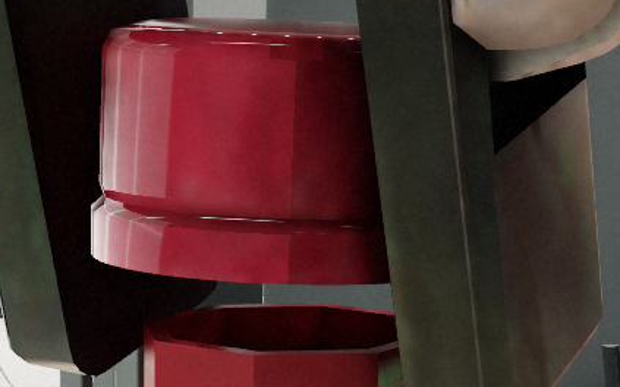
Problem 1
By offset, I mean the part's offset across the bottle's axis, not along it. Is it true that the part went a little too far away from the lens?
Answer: No
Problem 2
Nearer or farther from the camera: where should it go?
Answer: farther
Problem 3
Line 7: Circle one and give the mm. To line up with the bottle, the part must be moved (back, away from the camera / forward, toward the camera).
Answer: Back, away from the camera, 1.5 mm
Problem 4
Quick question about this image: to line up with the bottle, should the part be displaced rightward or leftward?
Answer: It should be displaced rightward.
